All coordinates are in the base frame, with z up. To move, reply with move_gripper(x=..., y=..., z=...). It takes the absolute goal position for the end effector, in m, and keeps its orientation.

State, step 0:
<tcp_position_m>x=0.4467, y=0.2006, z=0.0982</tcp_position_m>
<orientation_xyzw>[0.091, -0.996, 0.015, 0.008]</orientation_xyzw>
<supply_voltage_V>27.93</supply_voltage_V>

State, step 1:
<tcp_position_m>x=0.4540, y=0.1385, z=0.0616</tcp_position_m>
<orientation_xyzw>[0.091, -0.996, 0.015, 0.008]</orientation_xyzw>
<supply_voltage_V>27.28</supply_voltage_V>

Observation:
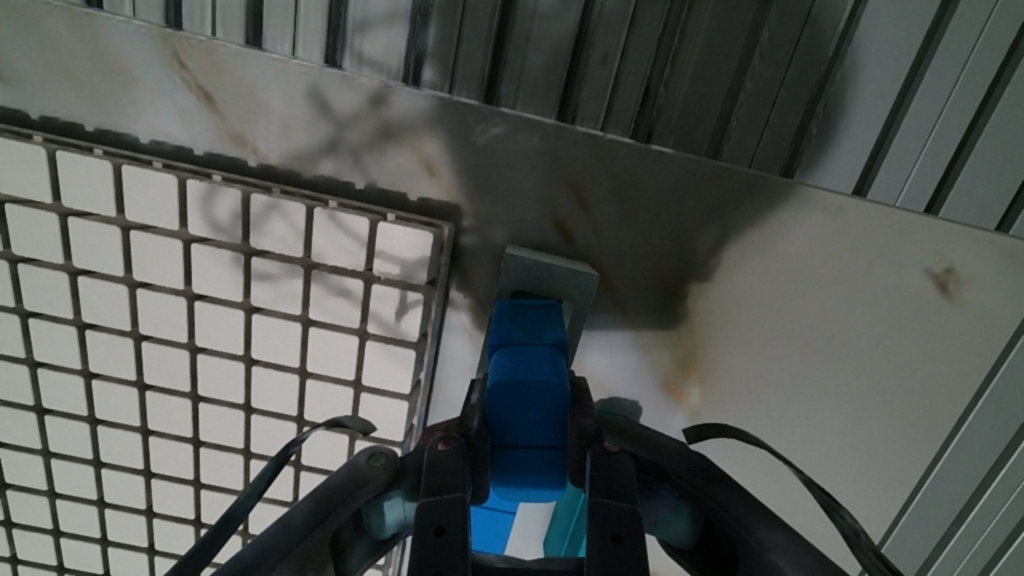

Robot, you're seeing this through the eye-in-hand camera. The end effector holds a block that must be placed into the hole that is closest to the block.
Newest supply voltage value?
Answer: 27.28 V
